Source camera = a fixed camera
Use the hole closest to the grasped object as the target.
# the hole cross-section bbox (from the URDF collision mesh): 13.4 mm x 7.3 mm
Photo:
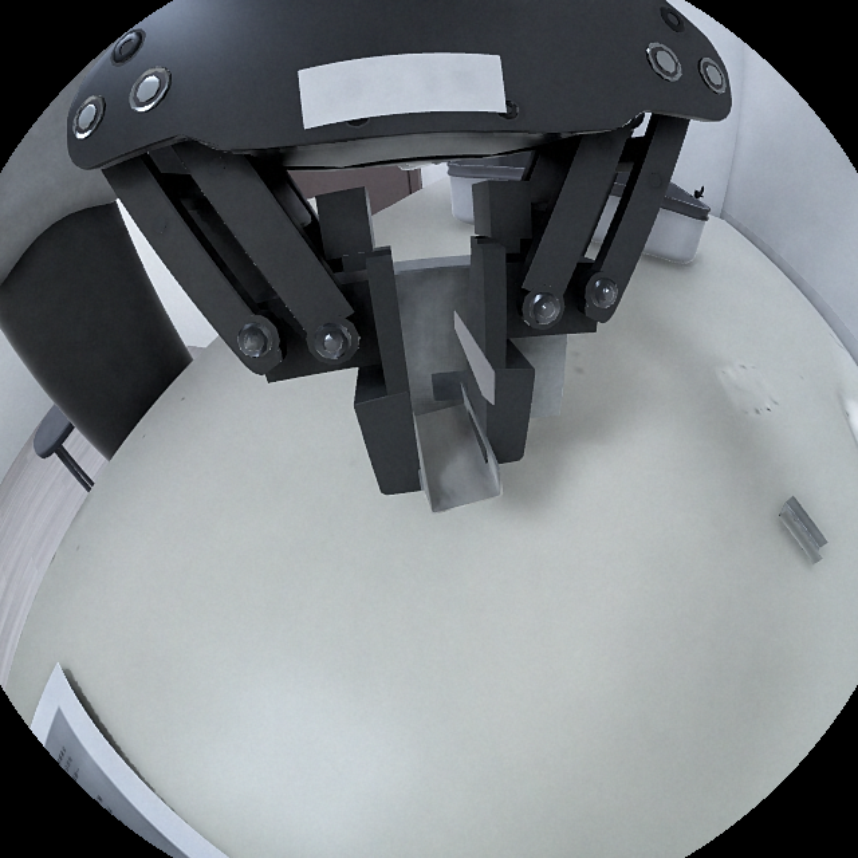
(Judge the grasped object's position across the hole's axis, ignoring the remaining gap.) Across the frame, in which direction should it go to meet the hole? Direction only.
right

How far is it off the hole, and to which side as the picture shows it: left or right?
5.9 mm to the left

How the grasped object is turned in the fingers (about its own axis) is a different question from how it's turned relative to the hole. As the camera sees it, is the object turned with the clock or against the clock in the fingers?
against

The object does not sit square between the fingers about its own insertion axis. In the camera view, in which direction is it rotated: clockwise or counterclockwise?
Counterclockwise

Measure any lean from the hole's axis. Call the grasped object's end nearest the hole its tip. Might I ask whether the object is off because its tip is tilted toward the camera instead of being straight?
Yes

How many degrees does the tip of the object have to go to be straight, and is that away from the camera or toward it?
4°, away from the camera

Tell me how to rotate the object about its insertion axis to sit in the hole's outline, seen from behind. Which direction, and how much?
Clockwise, 8 degrees

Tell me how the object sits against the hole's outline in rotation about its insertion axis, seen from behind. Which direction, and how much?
Counterclockwise, 8 degrees

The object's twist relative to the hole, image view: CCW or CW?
CCW

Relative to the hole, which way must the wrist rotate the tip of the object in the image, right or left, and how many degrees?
Right, 4 degrees

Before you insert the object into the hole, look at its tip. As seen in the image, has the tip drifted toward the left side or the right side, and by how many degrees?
The left side, 4 degrees

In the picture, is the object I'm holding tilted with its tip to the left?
Yes
